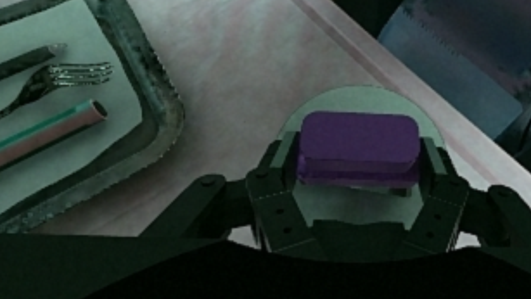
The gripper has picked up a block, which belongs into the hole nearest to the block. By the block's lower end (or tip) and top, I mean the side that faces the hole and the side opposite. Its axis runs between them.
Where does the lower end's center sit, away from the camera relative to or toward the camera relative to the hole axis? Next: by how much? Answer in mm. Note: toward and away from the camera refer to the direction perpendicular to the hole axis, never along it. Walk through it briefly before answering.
Lower end at (358, 159), hole at (361, 161)
Gap along the axis ≈ 10.3 mm
Pushed straight in, it lands at (357, 164)
Its miss has a component of 3.0 px toward the camera
Scale that way ≈ 1.61 px/mm
Offset = 3.0 / 1.61 = 1.9 mm
So: Toward, 1.9 mm

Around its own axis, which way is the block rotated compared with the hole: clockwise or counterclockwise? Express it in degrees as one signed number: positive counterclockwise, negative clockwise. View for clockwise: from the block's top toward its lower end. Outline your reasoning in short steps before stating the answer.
Across its lower end, its midline runs from (303, 156) to (413, 161)
Matched to the hole, that would run from (304, 149) to (412, 168)
So it's rolled about 8° counterclockwise
So: 8

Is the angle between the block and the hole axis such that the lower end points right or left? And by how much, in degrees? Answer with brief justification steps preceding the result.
Lower end at (358, 159)
30 mm back along its center line: (360, 141)
If it were straight, that would be at (360, 140)
The difference has a component of 0.2 px left
At about 2.03 px/mm, that's 0.2 / 2.03 = 0.1 mm
Its top leans asin(0.1 / 30) = 0° that way
So: 0°

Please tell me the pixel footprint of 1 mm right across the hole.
1.7

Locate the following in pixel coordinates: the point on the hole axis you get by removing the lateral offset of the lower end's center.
(362, 156)
